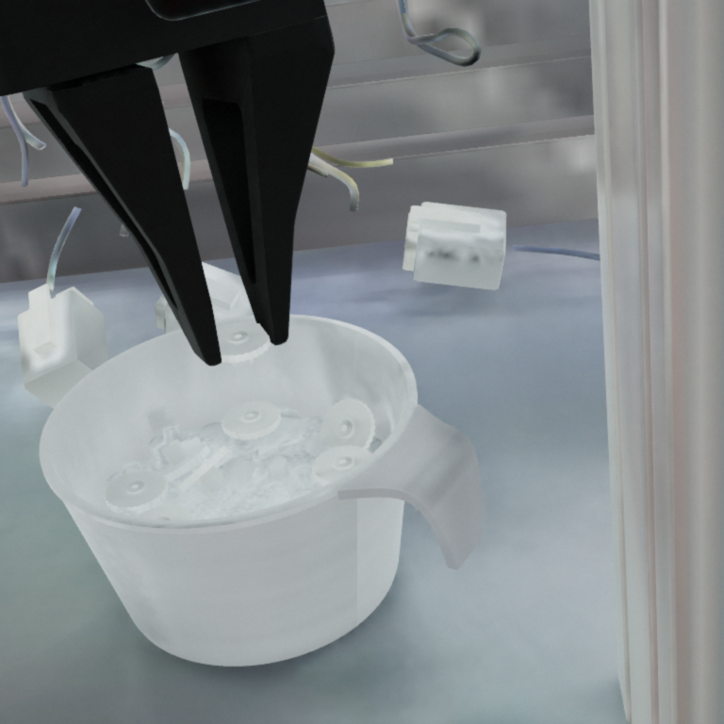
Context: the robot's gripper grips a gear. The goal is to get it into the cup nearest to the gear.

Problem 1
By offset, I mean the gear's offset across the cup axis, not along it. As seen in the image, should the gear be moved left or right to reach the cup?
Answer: Left
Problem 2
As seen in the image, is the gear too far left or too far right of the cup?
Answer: Too far right
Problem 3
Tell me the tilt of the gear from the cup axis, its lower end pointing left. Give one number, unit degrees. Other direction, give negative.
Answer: 0.2
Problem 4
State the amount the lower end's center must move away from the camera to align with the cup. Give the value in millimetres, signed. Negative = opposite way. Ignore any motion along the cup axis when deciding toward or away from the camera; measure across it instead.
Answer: -8
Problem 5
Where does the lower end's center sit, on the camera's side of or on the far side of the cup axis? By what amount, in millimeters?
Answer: 8 mm to the far side
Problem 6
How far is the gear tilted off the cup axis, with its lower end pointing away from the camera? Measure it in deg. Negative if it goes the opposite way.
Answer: 1.2
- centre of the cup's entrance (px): (227, 407)
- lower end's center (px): (243, 362)
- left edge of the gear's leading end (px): (232, 364)
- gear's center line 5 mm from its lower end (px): (239, 345)
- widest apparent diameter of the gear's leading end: 21 px
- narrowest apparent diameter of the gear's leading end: 11 px
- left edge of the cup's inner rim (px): (48, 445)
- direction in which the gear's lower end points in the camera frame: [0.12, 0.84, 0.53]
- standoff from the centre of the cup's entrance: 7 mm
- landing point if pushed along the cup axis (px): (248, 387)
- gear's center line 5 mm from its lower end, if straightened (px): (239, 345)
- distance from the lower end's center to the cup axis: 10 mm
